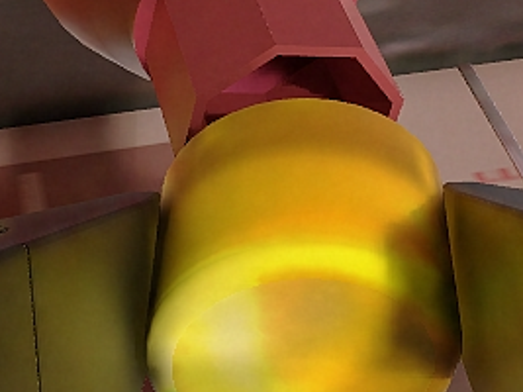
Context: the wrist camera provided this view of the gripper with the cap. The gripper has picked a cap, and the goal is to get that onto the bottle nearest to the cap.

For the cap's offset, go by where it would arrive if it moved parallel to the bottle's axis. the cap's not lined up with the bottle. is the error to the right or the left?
to the left

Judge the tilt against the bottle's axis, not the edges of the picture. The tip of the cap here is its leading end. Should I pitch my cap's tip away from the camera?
No.

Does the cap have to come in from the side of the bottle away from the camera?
Yes

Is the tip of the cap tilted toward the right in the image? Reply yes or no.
yes

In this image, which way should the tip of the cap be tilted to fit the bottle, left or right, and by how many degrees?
Left, 14 degrees

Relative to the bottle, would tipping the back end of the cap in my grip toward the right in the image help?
Yes
